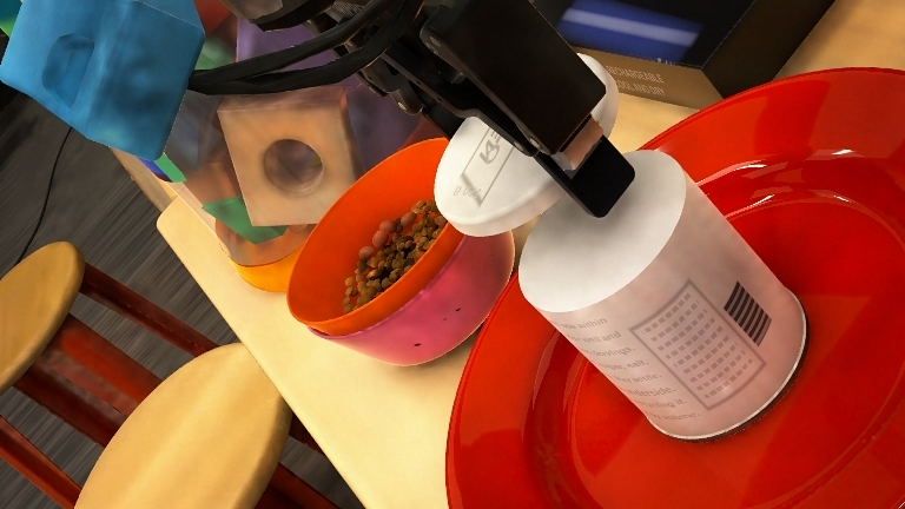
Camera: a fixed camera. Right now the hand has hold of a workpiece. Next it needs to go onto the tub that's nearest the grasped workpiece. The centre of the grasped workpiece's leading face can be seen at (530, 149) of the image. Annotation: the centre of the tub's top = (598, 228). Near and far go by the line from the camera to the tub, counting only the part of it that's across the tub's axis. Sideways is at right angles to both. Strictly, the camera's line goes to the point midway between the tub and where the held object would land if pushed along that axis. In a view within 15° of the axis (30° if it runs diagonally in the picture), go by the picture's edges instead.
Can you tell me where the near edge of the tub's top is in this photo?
(640, 272)
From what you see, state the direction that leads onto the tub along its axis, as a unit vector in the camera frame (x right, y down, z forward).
[0.63, 0.60, 0.50]
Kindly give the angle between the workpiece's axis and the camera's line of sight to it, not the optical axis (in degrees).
61
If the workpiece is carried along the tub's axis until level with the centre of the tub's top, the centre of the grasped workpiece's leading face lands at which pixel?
(577, 199)
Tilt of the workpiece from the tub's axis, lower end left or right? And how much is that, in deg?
1° right
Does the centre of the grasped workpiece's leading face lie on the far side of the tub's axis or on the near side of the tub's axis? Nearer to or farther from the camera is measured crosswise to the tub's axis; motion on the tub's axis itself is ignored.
far side
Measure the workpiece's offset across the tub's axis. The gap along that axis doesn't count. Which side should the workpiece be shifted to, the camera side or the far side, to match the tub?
The camera side, 25 mm.
